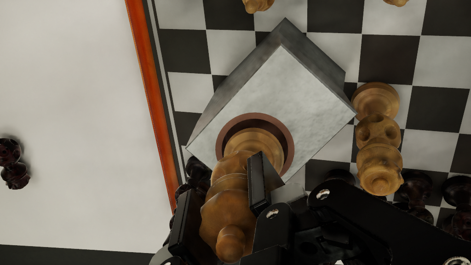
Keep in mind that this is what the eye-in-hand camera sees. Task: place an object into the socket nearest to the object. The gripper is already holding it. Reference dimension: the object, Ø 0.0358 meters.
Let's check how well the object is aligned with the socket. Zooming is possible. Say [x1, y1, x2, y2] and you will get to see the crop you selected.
[170, 5, 430, 265]
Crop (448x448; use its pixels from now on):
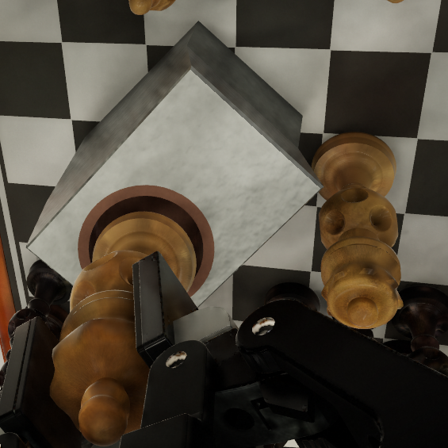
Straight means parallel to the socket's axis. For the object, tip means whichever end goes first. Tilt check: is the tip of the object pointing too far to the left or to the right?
right
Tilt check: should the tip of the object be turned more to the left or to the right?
left
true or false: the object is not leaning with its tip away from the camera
false
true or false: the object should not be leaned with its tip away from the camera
true
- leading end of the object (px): x=144, y=261
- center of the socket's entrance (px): x=145, y=250
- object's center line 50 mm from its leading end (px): x=125, y=305
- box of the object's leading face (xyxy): [94, 210, 196, 310]
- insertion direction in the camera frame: [0.06, -0.33, 0.94]
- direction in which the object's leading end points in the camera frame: [0.15, -0.20, 0.97]
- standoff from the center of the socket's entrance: 9.5 mm
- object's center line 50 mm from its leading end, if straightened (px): x=140, y=328
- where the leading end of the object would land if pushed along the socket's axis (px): x=145, y=250
